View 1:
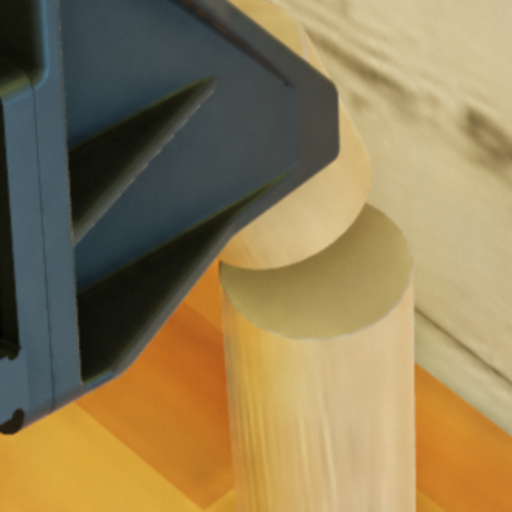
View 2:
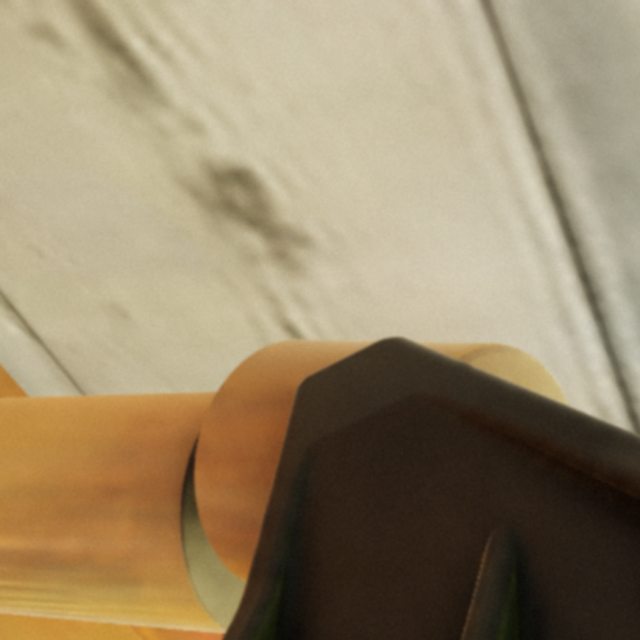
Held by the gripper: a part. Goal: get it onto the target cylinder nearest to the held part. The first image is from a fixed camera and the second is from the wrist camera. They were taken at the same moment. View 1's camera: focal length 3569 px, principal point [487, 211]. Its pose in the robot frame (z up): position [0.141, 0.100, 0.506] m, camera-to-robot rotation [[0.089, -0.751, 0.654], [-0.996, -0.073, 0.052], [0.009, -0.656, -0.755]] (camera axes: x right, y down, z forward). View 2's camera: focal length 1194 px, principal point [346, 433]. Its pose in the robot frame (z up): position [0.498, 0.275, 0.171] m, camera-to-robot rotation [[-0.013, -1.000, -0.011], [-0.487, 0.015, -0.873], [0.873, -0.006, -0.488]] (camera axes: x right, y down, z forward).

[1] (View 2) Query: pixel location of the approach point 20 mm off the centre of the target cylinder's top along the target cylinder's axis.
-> [403, 517]

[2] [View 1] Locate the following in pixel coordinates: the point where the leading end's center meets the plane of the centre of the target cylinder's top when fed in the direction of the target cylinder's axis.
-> [283, 232]

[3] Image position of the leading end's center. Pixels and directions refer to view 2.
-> [296, 466]

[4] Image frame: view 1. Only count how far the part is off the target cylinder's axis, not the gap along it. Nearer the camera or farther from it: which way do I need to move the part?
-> Nearer the camera.

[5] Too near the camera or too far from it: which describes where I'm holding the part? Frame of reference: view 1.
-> Too far from it.

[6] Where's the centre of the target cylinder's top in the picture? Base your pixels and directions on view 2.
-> [256, 512]

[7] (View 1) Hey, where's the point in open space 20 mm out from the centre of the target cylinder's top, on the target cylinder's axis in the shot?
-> [312, 176]

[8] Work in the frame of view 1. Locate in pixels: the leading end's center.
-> [281, 192]

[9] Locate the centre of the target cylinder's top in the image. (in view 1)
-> [315, 264]

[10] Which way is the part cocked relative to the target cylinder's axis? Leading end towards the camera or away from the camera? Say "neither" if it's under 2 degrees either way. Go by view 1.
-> neither

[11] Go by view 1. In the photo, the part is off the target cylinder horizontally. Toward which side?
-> The left side

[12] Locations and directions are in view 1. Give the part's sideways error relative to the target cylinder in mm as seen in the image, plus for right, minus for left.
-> -5 mm

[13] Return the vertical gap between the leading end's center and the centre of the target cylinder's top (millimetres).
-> 9

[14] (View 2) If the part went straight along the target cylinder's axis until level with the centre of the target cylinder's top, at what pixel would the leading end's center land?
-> [228, 466]

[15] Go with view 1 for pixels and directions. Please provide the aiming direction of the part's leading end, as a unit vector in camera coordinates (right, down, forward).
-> [0.29, 0.59, 0.75]

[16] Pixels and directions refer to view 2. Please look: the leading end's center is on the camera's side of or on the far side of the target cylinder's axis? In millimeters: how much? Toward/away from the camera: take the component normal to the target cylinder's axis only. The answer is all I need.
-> 6 mm to the camera's side

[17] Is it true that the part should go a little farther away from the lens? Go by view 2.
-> Yes
